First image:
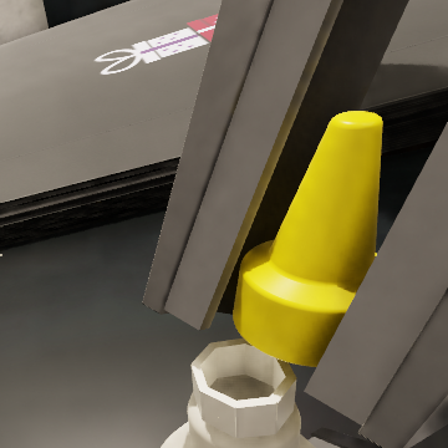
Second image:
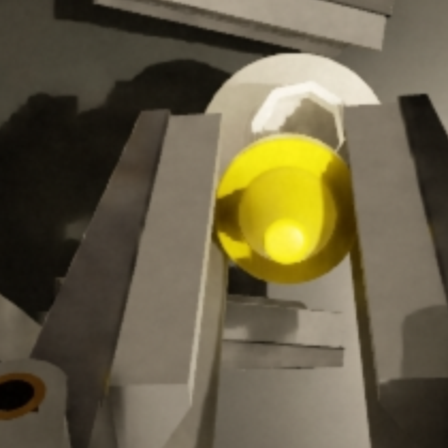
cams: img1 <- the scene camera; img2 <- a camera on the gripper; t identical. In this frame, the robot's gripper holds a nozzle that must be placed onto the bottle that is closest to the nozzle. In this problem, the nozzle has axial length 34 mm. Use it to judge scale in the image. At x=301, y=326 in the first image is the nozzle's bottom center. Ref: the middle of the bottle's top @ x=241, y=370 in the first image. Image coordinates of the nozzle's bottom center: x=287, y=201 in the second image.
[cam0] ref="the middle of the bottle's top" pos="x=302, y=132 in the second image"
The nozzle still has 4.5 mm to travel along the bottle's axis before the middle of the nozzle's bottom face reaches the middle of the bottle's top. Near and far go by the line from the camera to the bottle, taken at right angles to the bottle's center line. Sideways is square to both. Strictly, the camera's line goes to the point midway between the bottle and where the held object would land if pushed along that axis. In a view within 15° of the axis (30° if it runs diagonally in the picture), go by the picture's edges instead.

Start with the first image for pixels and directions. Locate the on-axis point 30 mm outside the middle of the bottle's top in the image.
x=240, y=221

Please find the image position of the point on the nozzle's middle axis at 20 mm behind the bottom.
x=330, y=216

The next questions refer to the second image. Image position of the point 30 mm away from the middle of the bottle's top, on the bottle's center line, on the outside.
x=314, y=112

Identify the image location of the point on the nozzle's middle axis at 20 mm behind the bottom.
x=286, y=222

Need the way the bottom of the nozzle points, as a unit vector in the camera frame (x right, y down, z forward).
[0.12, -0.15, 0.98]

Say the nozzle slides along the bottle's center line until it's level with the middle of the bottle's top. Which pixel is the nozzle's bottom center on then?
x=286, y=201

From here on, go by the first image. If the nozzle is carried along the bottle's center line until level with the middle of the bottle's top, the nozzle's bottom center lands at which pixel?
x=299, y=345

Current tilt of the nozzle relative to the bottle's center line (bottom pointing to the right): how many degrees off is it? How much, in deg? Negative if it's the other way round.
-6

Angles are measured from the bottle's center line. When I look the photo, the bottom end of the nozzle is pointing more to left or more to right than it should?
left

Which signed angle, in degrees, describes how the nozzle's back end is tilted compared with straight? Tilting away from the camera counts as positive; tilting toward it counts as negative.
+5°

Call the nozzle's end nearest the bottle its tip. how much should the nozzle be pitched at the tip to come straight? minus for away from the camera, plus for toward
-5°

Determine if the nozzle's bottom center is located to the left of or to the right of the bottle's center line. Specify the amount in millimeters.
8.1 mm right

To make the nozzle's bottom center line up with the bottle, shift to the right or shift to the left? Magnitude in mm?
8.1 mm left

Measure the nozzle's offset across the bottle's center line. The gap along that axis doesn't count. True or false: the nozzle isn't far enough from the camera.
False

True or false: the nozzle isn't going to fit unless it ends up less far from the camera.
True
